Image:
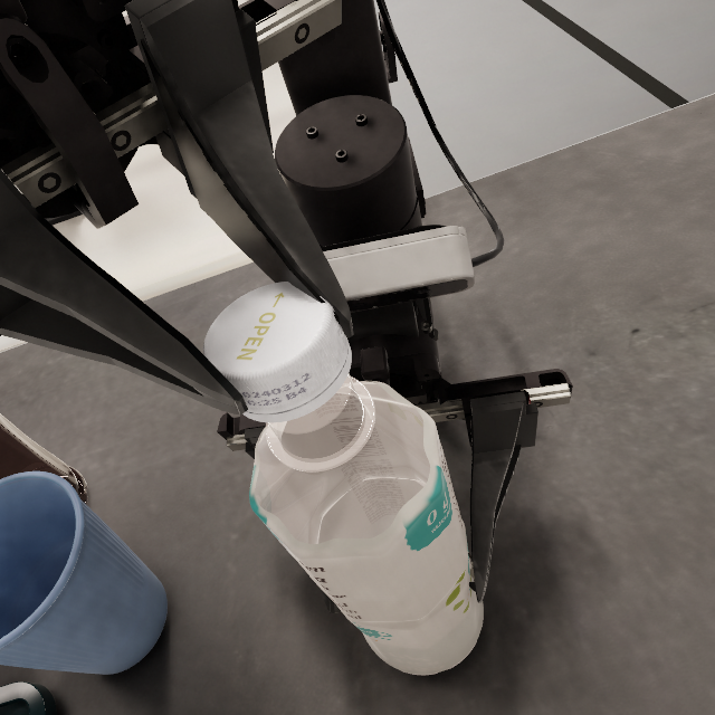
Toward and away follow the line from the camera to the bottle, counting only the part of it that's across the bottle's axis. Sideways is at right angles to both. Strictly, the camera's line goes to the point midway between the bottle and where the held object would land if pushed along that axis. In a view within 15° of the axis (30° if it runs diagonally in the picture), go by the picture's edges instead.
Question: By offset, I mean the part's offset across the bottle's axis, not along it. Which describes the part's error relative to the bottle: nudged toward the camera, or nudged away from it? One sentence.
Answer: It's nudged toward the camera.
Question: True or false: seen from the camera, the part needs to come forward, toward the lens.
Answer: False
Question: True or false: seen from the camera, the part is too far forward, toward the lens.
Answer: True
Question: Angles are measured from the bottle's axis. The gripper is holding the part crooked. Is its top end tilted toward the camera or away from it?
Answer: away
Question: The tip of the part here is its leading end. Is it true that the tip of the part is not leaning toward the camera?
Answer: No
